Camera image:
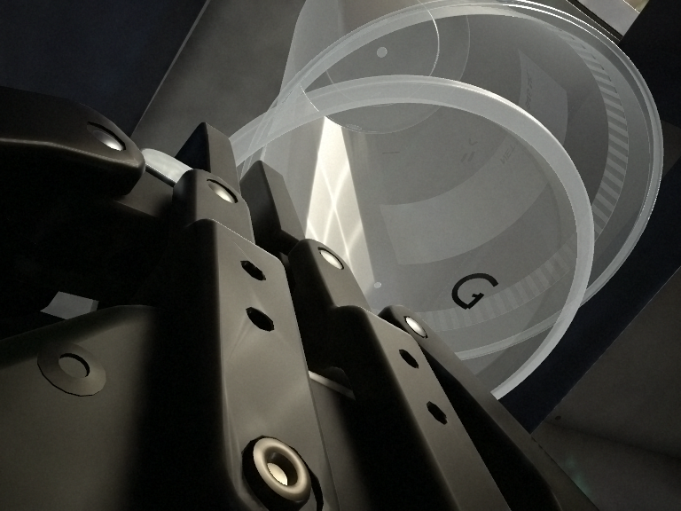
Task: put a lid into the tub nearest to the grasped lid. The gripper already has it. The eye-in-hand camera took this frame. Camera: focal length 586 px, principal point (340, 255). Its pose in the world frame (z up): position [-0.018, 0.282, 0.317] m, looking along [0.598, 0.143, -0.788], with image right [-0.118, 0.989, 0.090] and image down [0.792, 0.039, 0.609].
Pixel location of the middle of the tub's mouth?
(450, 219)

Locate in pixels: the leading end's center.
(377, 284)

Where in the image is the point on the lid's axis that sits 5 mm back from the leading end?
(381, 295)

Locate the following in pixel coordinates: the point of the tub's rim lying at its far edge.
(482, 347)

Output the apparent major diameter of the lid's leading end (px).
388

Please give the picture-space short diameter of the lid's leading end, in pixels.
309

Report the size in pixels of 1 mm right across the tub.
3.6

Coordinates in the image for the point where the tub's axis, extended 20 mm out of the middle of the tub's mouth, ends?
(469, 264)

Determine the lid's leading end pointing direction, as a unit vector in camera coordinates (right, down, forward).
[-0.15, -0.54, 0.83]

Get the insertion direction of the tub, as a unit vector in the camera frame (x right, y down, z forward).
[-0.09, -0.61, 0.79]

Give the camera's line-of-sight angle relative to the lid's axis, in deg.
38

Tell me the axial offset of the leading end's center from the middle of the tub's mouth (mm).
11.4

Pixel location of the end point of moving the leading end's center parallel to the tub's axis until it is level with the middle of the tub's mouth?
(371, 258)

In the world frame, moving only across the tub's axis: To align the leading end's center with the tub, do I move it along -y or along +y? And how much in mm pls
20.1 mm +y

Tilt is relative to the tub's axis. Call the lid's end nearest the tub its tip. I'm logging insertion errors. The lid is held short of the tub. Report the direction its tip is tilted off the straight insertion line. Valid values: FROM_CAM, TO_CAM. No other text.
FROM_CAM

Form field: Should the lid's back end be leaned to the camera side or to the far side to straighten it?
The back end should be leaned 3° to the far side.

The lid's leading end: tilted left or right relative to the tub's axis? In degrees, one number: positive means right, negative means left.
-5

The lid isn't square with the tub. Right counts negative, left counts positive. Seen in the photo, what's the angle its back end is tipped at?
-5°

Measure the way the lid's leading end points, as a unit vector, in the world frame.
[0.08, -0.05, -1.00]

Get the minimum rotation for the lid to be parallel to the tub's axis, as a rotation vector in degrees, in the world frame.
[3, 5, 0]

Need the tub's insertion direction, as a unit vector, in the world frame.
[0.00, 0.00, -1.00]

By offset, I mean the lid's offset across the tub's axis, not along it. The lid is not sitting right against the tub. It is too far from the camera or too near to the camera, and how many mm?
Too far from the camera, by 4.8 mm.

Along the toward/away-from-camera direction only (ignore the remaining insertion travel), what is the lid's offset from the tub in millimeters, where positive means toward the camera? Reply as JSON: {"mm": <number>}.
{"mm": -4.8}
